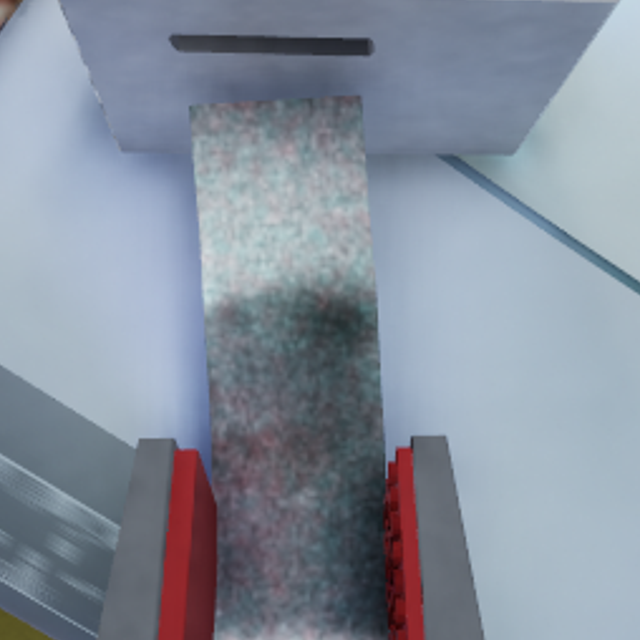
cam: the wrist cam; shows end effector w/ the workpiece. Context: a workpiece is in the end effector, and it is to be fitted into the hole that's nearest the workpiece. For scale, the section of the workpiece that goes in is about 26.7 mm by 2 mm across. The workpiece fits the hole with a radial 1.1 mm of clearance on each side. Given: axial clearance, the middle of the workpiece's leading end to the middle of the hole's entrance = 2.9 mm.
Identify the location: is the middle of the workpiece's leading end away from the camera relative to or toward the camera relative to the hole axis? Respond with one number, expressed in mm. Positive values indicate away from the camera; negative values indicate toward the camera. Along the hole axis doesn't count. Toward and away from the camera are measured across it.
9
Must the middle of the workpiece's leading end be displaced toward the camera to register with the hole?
Yes
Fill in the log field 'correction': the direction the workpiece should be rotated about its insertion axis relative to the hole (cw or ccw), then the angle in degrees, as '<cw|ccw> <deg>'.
cw 6
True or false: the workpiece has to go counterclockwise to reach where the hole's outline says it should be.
False.
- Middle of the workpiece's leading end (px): (275, 99)
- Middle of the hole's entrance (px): (273, 45)
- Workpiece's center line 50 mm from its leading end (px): (290, 425)
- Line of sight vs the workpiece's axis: 62°
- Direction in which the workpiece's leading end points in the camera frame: [-0.05, -1.00, 0.02]
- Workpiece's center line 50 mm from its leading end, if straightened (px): (290, 425)
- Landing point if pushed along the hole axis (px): (274, 81)
